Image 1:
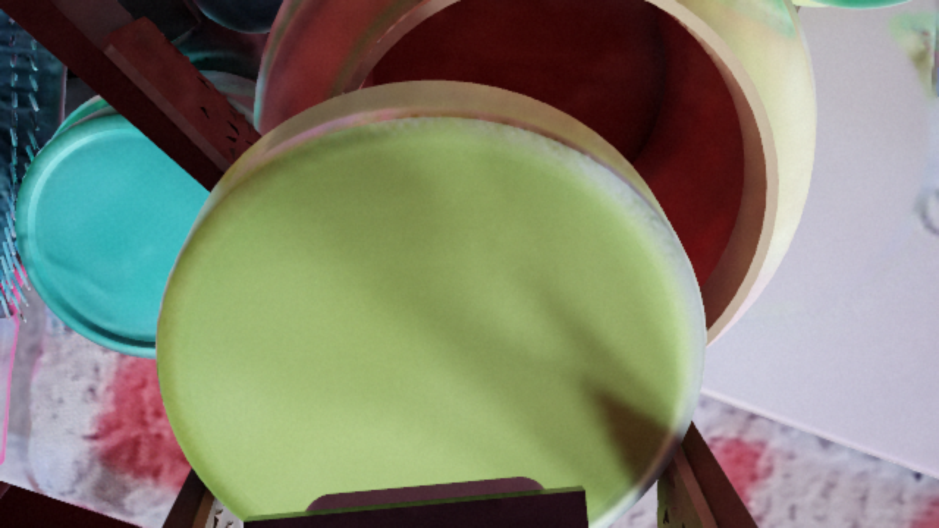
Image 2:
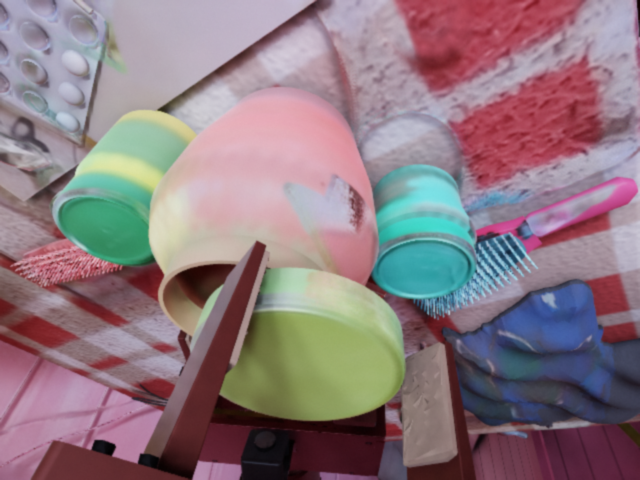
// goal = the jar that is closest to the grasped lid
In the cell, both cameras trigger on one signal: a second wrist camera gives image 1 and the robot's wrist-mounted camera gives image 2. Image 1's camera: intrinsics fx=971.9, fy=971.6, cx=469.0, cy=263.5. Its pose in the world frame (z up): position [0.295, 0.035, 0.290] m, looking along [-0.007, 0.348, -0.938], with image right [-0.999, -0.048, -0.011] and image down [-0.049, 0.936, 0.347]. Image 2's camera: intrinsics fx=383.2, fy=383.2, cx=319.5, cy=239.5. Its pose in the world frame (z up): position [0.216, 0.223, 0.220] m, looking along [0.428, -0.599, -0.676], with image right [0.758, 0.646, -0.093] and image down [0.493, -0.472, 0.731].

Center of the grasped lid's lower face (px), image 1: (433, 327)
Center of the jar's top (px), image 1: (546, 207)
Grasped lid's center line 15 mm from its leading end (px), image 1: (434, 376)
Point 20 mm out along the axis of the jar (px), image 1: (555, 246)
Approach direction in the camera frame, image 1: [0.01, -0.35, 0.94]
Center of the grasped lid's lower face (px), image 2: (301, 338)
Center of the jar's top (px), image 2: (246, 316)
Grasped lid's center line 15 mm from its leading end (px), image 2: (296, 370)
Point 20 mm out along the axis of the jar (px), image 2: (235, 358)
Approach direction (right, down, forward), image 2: [0.09, -0.73, 0.68]
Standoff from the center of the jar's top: 10 mm
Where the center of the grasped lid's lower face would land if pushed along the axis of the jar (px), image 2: (303, 318)
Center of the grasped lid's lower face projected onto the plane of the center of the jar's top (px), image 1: (436, 304)
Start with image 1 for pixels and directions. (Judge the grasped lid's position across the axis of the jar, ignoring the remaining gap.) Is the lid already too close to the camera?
No
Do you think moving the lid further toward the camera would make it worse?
No
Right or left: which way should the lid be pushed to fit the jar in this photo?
It should be pushed to the right.
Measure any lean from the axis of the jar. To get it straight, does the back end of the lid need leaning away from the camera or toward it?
Toward the camera
